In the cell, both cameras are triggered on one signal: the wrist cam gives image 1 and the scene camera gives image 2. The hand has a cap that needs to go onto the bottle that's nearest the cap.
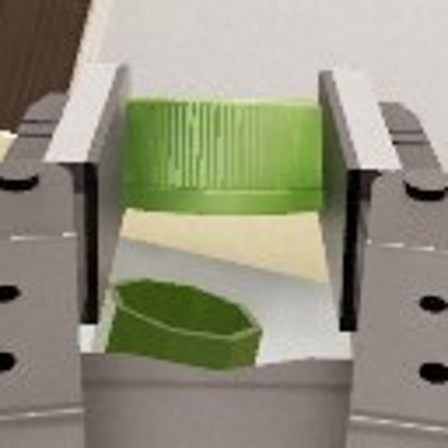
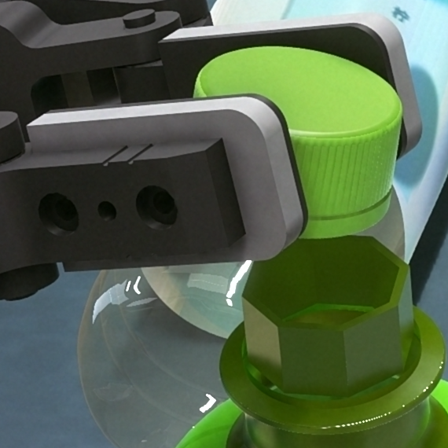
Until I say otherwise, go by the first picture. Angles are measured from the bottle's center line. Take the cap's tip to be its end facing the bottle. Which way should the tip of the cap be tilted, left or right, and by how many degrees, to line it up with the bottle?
Left, 13 degrees

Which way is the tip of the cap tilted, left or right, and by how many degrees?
Right, 13 degrees

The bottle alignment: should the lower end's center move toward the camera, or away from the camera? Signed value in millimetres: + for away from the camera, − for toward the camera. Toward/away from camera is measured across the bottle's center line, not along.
4.2

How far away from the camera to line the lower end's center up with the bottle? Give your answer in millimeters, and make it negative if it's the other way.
4.2

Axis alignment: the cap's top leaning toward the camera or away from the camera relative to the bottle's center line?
away

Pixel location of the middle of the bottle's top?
(184, 306)

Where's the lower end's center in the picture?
(221, 206)

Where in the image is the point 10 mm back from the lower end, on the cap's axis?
(223, 138)

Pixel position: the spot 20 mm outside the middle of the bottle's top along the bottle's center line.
(215, 176)

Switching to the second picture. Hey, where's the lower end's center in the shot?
(284, 188)

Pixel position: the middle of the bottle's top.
(325, 280)

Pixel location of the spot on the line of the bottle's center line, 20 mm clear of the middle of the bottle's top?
(315, 168)

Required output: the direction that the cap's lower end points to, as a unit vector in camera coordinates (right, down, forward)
[-0.16, 0.88, 0.45]

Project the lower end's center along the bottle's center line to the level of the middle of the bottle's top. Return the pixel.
(293, 281)

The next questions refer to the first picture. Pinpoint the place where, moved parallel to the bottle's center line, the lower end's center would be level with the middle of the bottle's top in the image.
(195, 318)

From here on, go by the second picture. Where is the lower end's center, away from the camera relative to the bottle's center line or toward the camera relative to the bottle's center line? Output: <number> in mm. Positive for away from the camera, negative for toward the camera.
0.6
